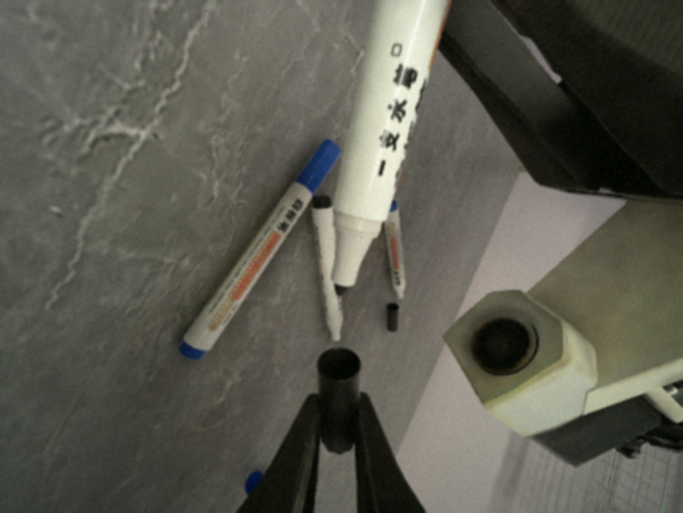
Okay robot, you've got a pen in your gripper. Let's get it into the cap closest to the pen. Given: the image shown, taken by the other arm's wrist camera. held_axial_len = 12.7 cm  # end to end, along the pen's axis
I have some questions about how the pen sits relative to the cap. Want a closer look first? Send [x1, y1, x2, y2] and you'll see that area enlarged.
[180, 140, 460, 420]
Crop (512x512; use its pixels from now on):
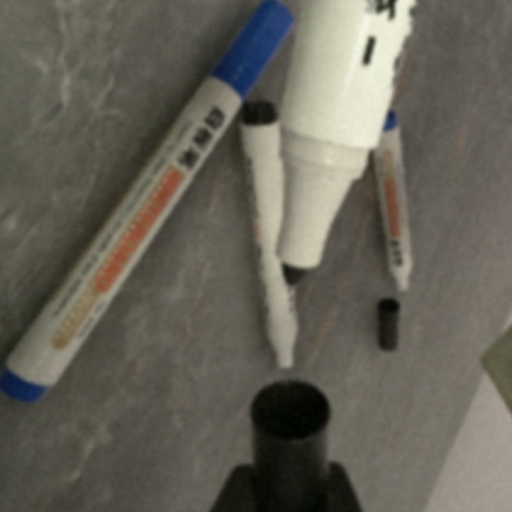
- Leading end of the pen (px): (290, 285)
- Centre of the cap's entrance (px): (290, 408)
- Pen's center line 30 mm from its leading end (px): (339, 86)
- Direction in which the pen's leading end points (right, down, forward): [-0.22, 0.91, 0.34]
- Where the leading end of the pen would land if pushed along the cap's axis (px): (290, 408)
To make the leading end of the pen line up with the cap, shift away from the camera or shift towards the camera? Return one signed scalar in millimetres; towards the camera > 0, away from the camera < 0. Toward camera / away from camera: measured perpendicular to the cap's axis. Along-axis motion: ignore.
0
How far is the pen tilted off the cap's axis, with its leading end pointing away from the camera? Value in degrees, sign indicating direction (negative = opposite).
0
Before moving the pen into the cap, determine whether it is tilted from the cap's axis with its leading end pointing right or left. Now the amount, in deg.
Left, 13°
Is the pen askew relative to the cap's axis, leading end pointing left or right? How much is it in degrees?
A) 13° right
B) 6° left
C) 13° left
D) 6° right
C
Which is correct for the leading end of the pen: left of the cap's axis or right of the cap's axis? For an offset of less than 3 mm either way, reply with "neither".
neither
